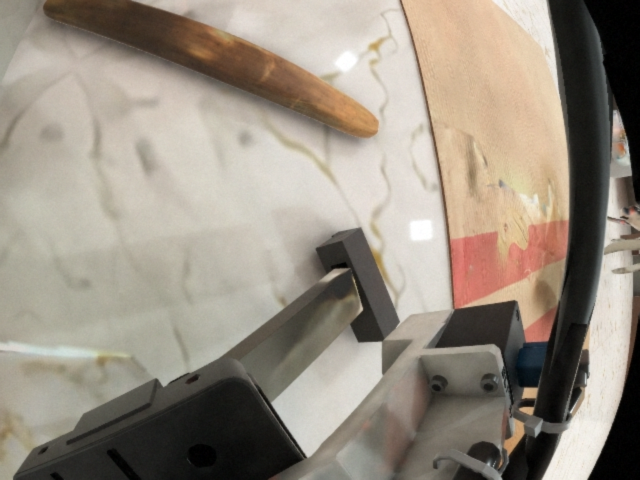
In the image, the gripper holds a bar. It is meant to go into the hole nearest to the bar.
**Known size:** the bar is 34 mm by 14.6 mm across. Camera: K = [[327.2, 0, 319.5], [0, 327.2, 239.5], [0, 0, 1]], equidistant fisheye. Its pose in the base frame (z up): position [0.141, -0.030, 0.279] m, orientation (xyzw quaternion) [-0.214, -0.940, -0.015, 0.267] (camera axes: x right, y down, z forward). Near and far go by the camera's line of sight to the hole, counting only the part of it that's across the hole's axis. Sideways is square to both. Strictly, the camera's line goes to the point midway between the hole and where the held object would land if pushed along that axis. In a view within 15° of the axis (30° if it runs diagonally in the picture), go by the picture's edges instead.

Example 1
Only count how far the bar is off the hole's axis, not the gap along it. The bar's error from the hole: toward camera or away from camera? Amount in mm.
Toward camera, 11.4 mm.
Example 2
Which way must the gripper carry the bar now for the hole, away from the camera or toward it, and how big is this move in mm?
Away from the camera, 11.4 mm.
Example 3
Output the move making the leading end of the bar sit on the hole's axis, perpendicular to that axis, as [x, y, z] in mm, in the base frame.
[3.8, 1.3, -11.4]
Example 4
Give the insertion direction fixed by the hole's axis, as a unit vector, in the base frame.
[-0.95, 0.00, -0.31]
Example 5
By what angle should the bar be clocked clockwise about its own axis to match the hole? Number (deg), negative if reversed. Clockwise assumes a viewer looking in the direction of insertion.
-8.8
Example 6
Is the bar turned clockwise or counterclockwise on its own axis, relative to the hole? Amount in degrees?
clockwise, 8.8°
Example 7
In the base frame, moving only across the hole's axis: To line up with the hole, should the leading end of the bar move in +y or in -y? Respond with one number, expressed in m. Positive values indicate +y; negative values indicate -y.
0.0013
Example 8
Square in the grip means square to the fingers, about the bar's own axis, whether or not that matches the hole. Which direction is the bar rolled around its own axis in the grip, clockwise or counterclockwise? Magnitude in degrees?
clockwise, 10.0°
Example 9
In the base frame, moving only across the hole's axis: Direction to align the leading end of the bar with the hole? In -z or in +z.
-z
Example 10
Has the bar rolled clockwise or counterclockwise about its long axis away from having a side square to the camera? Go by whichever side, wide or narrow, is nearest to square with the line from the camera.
clockwise
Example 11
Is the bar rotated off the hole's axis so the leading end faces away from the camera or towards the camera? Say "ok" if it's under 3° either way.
ok
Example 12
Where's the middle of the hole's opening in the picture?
[346, 284]
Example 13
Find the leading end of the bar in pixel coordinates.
[349, 289]
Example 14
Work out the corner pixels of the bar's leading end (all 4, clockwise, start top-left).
[334, 268], [351, 267], [363, 309], [347, 308]
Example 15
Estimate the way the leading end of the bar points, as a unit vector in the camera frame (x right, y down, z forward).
[0.58, -0.37, 0.72]
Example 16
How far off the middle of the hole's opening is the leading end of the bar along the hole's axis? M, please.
0.0140 m
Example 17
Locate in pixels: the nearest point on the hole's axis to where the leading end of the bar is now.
[337, 292]
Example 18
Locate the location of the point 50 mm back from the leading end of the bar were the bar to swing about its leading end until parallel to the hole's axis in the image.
[308, 327]
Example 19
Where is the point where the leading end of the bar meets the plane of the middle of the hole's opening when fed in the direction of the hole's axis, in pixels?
[358, 280]
